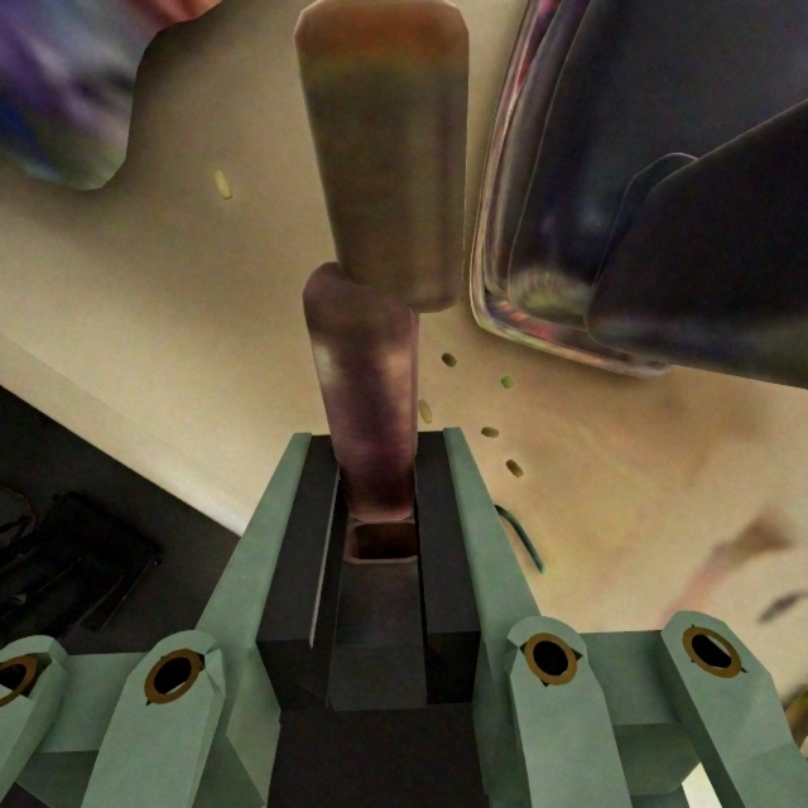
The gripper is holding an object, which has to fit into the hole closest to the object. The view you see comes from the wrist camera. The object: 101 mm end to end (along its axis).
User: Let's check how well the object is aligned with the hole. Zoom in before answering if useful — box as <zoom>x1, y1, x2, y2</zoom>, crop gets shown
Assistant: <zoom>240, 310, 590, 660</zoom>
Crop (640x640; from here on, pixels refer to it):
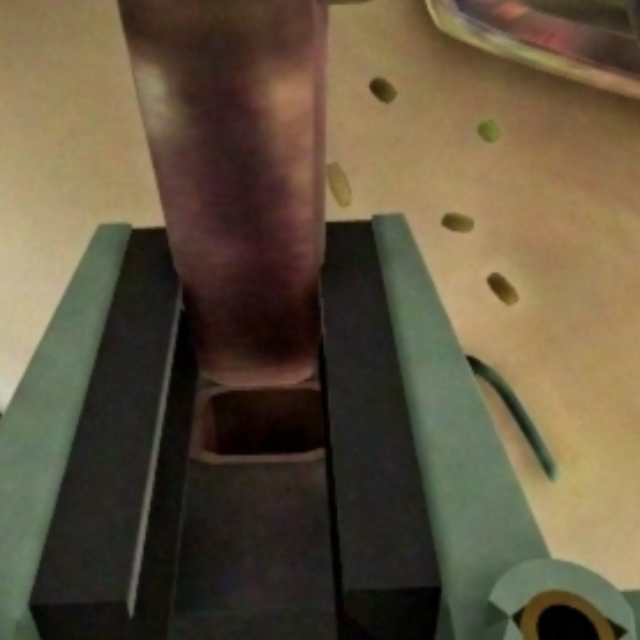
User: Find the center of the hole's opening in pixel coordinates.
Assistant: [266, 420]
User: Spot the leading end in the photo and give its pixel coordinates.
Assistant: [264, 365]
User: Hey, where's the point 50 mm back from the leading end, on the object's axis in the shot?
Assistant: [237, 121]
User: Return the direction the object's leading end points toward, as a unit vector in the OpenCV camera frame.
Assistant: [0.02, 0.69, 0.73]
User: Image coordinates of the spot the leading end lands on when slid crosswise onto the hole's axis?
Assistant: [264, 377]
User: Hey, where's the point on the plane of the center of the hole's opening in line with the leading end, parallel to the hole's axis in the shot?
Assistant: [266, 409]
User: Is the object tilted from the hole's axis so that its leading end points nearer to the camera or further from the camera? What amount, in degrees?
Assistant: further, 7.9 degrees
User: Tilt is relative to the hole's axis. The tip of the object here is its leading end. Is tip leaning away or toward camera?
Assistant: away
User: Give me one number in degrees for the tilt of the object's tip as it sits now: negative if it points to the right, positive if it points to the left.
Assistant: -1.9°
